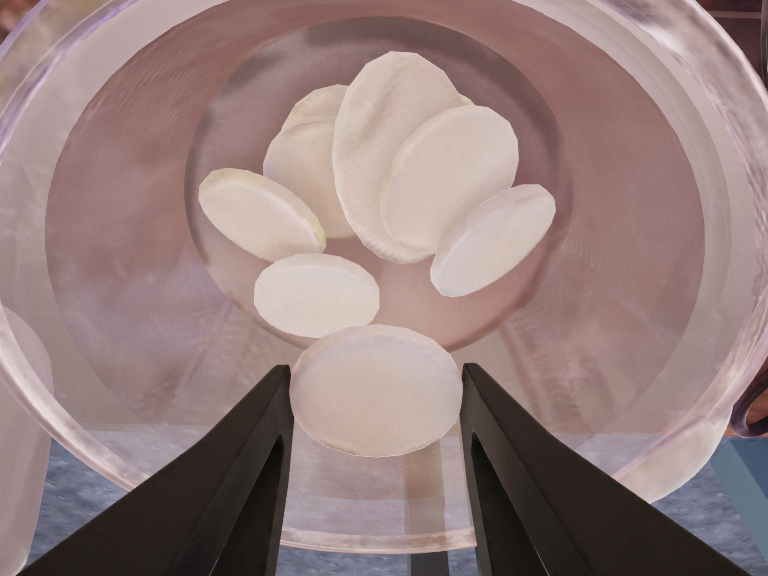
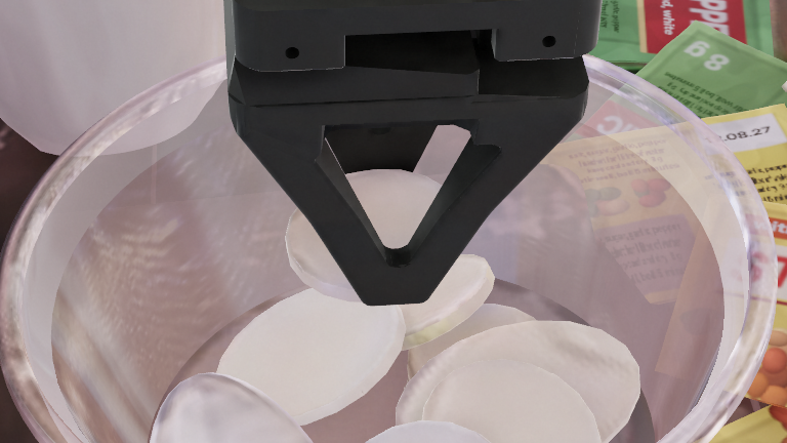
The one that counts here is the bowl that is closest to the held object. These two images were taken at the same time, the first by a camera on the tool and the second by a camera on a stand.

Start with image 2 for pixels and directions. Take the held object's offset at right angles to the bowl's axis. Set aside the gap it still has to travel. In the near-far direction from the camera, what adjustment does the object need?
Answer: Move it farther from the camera.
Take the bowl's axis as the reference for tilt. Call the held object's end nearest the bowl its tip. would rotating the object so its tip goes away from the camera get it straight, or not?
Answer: no
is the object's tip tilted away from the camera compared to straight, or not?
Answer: yes
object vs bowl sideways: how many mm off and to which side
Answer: 1 mm, left
